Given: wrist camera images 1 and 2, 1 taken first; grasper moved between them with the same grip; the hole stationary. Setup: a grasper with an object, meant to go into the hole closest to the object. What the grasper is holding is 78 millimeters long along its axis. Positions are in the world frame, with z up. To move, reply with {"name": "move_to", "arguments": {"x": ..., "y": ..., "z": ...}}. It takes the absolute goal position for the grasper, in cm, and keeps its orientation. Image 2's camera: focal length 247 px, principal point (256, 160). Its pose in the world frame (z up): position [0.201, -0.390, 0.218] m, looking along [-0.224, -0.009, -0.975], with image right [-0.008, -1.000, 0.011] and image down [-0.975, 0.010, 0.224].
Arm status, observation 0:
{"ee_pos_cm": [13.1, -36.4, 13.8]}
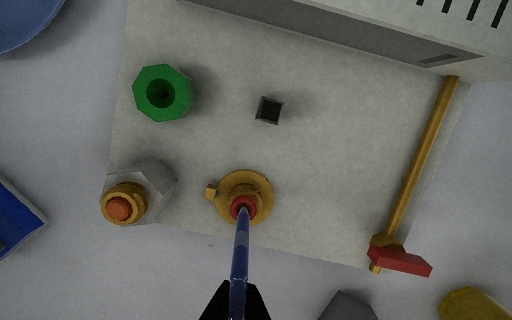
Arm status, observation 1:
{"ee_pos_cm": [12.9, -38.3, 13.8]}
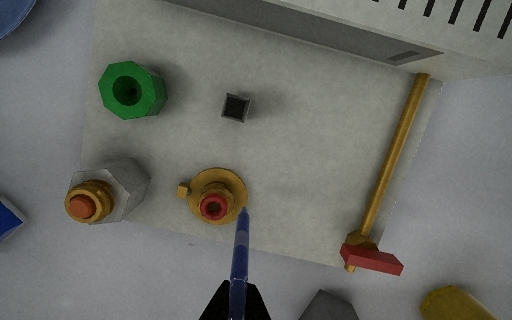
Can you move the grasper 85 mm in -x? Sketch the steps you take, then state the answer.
Now at [12.9, -38.3, 13.8]
Move by [-8.5, 0.0, 0.0]
x: 12.9 - 8.5 = 4.4
y: -38.3 + 0.0 = -38.3
z: 13.8 + 0.0 = 13.8
So: {"name": "move_to", "arguments": {"x": 4.4, "y": -38.3, "z": 13.8}}
